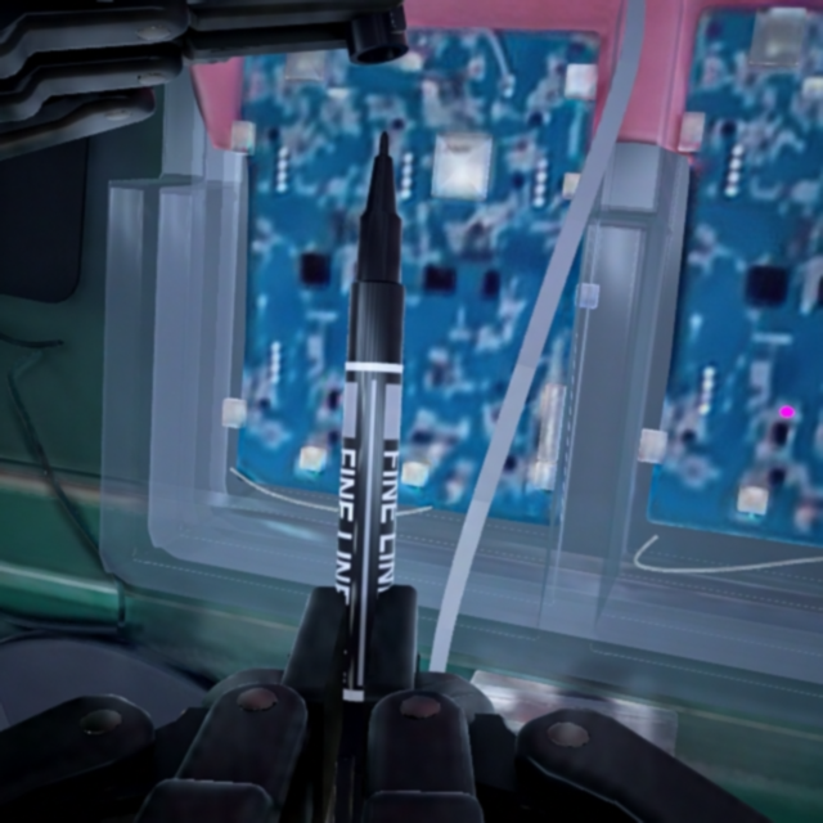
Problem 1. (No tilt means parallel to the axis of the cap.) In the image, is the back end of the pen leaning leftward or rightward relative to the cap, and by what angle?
Leftward, 12°
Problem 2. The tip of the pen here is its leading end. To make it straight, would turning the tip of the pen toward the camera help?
Yes
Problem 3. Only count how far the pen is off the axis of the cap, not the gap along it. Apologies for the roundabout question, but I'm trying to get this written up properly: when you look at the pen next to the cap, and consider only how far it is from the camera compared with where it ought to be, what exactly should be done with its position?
Move it farther from the camera
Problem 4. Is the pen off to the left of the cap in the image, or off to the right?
It's off to the left.
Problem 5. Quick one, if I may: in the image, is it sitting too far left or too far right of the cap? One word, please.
left
